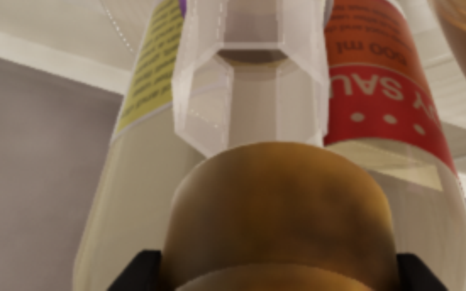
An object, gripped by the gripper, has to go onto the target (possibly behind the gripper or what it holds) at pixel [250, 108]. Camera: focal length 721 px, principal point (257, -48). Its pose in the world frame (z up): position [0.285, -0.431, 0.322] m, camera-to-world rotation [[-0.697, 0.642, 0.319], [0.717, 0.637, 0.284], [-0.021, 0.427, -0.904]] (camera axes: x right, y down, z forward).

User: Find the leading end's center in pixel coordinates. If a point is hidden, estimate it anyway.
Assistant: (279, 217)
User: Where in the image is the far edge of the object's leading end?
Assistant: (277, 286)
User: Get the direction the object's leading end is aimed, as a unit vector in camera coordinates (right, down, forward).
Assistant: [0.04, -0.51, 0.86]
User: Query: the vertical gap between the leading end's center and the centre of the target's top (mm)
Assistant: 16.5
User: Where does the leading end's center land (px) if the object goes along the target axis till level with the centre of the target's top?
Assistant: (279, 146)
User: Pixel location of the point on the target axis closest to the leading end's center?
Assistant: (247, 176)
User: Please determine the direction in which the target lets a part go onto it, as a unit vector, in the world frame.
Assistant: [0.00, 0.00, -1.00]
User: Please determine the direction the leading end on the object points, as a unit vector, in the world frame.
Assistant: [-0.08, -0.05, -1.00]
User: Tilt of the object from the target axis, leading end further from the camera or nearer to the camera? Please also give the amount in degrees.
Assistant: 5 degrees nearer
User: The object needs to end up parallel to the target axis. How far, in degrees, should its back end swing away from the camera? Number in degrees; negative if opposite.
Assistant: -5
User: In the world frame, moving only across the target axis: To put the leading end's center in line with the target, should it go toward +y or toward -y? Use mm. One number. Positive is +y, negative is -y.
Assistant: -9.3
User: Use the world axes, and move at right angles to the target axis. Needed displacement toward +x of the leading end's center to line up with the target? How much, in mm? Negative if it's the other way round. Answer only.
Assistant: -2.4
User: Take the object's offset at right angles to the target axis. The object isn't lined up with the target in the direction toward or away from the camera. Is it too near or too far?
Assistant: Too far
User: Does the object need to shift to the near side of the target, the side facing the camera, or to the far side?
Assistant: near
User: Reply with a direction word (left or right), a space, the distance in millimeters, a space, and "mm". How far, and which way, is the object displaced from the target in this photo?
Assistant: right 5.1 mm
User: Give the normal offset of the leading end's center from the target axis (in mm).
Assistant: 9.6
